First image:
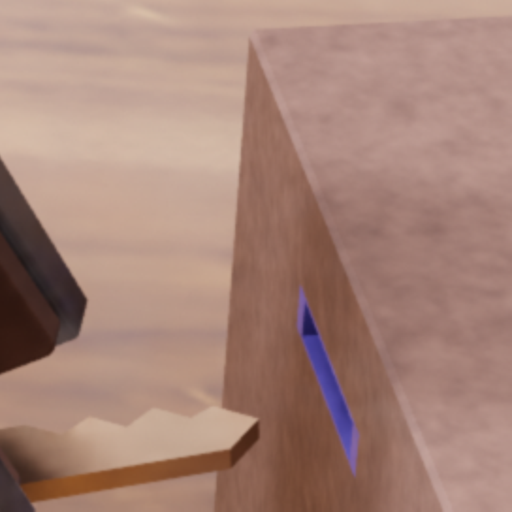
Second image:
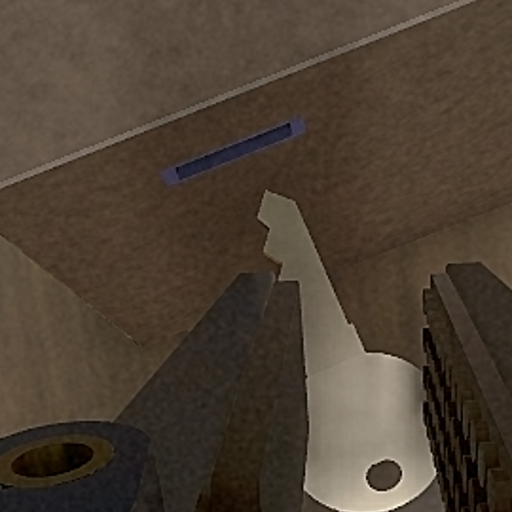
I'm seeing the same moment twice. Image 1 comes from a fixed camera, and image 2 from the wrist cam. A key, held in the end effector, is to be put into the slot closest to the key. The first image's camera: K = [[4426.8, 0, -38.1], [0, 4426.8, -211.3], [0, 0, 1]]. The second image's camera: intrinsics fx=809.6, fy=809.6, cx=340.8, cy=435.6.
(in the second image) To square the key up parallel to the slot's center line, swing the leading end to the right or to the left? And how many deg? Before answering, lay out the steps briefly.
Leading end at (267, 192)
30 mm back along its center line: (351, 398)
If it were straight, that would be at (347, 396)
The difference has a component of 2.8 px to the right
At about 7.68 px/mm, that's 2.8 / 7.68 = 0.4 mm
Its rear end leans asin(0.4 / 30) = 1° that way, so its leading end points to the left
=> Right, 1°

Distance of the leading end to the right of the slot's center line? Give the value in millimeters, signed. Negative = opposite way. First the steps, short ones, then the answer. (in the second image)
Leading end at (267, 192), slot at (233, 151)
Gap along the axis ≈ 5.6 mm
Pushed straight in, it lands at (253, 155)
Its miss has a component of 16.9 px to the right
Scale that way ≈ 7.49 px/mm
Offset = 16.9 / 7.49 = 2.3 mm
=> 2.3

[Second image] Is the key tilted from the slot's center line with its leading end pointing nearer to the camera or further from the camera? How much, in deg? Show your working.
If it were straight, the key would be seen about 64° from end-on
It's seen about 69° from end-on
Its rear end leans 69 - 64 = 5° further from the camera, so its leading end points nearer to the camera
=> Nearer, 5°

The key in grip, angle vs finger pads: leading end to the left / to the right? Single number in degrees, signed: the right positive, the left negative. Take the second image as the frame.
-20

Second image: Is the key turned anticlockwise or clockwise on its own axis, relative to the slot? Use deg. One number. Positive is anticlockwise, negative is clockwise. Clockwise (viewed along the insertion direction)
-1

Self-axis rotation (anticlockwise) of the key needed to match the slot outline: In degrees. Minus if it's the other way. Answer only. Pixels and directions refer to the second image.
1
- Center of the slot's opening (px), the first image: (326, 378)
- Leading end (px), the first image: (259, 430)
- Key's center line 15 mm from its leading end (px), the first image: (67, 459)
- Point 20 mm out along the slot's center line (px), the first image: (71, 395)
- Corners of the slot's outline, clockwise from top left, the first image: (305, 300), (353, 423), (349, 459), (302, 335)
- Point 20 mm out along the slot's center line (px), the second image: (286, 287)
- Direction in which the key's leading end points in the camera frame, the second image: [-0.37, -0.93, 0.06]
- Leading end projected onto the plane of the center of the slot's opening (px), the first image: (331, 425)

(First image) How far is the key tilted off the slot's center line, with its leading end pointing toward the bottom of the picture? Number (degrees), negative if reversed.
-5

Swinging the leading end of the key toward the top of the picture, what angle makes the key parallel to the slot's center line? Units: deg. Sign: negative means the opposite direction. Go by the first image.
-5
